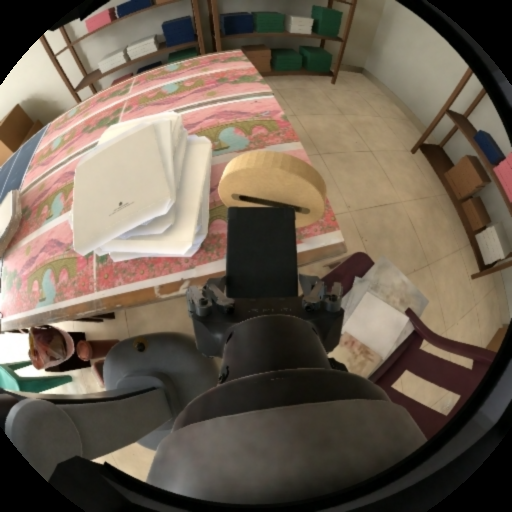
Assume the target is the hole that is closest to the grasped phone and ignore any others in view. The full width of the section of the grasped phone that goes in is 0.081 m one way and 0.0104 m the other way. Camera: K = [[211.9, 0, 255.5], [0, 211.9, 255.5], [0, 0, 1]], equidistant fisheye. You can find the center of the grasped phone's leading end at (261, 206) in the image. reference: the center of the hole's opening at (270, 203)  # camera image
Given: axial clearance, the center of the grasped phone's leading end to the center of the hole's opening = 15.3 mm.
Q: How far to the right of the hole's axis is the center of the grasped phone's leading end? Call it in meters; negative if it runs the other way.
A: -0.0102

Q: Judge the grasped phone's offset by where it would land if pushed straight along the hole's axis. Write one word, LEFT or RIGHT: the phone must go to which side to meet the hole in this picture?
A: RIGHT

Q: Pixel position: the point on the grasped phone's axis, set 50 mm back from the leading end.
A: (261, 247)

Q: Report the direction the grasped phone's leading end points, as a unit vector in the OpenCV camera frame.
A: [-0.01, -0.98, 0.22]

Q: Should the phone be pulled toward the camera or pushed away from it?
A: pushed

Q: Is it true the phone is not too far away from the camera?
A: Yes

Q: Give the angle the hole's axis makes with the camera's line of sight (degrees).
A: 59 deg

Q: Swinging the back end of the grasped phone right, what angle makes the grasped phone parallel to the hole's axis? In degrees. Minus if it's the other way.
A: -13

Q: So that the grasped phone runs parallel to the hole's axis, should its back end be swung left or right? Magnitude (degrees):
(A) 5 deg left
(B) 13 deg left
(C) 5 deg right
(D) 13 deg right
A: B

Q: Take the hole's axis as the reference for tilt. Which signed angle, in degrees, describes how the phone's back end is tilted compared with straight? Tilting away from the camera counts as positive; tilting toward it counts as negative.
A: +3°

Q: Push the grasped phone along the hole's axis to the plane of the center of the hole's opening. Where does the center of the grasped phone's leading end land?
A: (263, 196)
